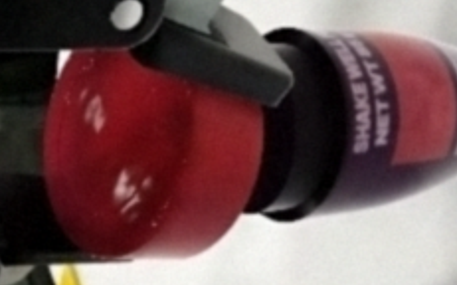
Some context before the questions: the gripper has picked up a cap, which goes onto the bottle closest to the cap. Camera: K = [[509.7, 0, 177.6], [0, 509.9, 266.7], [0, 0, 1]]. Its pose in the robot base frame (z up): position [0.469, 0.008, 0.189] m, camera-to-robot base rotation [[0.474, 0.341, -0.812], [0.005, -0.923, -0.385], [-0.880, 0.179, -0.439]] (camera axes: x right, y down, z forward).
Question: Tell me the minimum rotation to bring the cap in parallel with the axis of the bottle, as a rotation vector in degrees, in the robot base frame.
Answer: [15, -14, 0]
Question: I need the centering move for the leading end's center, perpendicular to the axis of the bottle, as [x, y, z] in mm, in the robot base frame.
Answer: [-6.3, 2.1, 0.0]
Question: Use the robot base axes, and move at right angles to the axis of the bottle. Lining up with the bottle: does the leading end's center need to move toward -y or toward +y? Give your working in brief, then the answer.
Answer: Move toward the bottom of the picture ≈ -3.1 mm, along [0.18, -0.98, 0.00]
Move away from the viewer ≈ 5.8 mm, along [-0.98, -0.18, 0.00]
y: -3.1 × -0.98 + 5.8 × -0.18 = 2.0 mm
Answer: +y
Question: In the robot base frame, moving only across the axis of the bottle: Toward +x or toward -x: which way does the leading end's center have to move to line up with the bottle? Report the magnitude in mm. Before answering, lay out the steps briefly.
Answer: Move toward the bottom of the picture ≈ -3.1 mm, along [0.18, -0.98, 0.00]
Move away from the viewer ≈ 5.8 mm, along [-0.98, -0.18, 0.00]
x: -3.1 × 0.18 + 5.8 × -0.98 = -6.2 mm
Answer: -x, 6.2 mm
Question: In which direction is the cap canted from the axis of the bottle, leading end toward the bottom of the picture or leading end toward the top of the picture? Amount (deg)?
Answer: Down, 12°
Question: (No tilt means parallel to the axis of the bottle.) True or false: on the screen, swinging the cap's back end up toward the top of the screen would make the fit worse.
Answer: True
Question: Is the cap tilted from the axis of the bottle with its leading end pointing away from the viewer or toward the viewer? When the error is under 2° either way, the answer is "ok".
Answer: Away
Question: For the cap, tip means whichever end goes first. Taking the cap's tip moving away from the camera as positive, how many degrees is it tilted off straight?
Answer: 17°
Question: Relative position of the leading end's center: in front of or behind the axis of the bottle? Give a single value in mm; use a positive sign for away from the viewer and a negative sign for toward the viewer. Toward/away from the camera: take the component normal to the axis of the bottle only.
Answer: -5.8
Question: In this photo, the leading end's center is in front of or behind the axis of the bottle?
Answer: In front
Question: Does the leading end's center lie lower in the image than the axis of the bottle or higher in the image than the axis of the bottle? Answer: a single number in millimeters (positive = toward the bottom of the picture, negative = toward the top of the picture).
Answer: 3.1
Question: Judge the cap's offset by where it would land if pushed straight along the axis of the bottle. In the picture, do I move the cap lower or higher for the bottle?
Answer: Move it higher in the picture.
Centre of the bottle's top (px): (241, 132)
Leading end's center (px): (175, 151)
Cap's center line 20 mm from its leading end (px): (104, 136)
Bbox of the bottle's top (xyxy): [199, 45, 295, 214]
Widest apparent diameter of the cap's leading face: 223 px
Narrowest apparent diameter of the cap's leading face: 152 px
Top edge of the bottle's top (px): (236, 44)
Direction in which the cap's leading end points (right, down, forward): [0.71, -0.01, 0.71]
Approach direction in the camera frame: [0.88, -0.18, 0.44]
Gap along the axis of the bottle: 22.5 mm
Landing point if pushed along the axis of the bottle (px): (255, 144)
